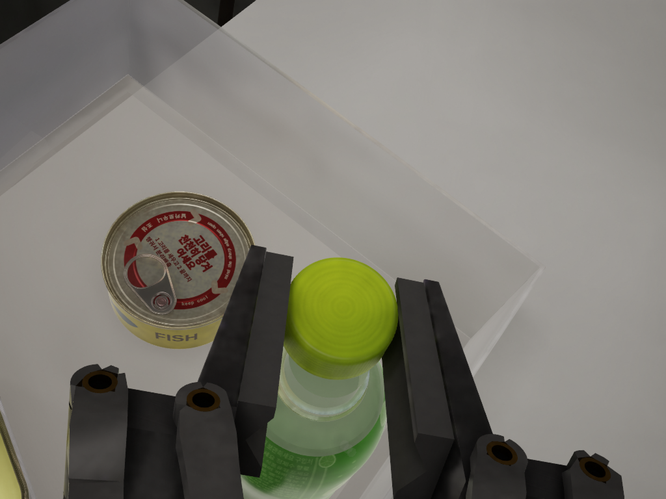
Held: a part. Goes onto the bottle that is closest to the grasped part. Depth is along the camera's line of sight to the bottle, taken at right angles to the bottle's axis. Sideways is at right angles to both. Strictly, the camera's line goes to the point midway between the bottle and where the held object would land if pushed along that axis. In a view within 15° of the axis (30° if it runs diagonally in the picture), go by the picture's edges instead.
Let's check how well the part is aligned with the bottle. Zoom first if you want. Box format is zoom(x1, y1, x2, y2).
zoom(200, 220, 440, 460)
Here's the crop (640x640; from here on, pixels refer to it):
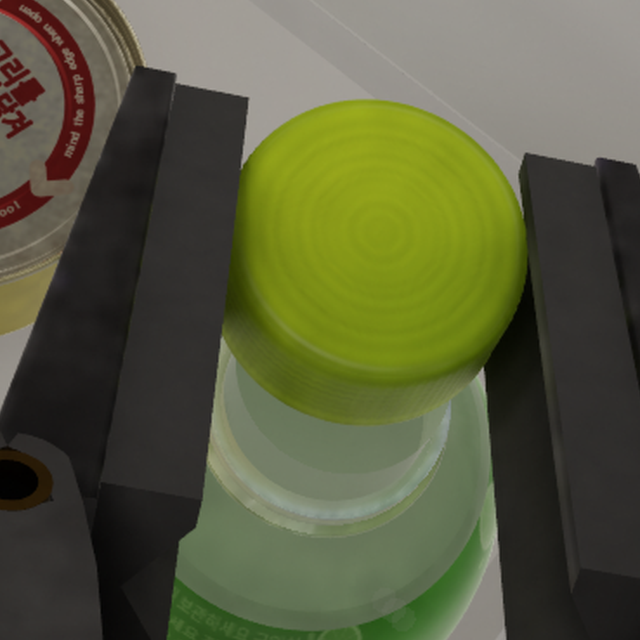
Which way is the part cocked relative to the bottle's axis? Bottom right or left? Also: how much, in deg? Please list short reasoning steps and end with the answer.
Bottom at (357, 280)
10 mm back along its center line: (375, 243)
If it were straight, that would be at (375, 243)
The difference has a component of 0.4 px left
At about 10.34 px/mm, that's 0.4 / 10.34 = 0.0 mm
Its top leans asin(0.0 / 10) = 0° that way
So: 0 degrees
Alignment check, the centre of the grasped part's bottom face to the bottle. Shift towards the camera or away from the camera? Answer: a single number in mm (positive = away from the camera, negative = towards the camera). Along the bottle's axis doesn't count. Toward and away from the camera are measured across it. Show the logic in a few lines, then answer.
Bottom at (357, 280), bottle at (345, 365)
Gap along the axis ≈ 31.1 mm
Pushed straight on, it lands at (310, 376)
Its miss has a component of 25.6 px towards the camera
Scale that way ≈ 8.17 px/mm
Offset = 25.6 / 8.17 = 3.1 mm
So: 3.1
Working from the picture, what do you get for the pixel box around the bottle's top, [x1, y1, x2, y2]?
[235, 262, 453, 473]
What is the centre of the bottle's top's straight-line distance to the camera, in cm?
22.8 cm
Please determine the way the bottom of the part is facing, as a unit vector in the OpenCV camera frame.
[-0.17, 0.45, 0.88]
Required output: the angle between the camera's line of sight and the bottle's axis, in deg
21
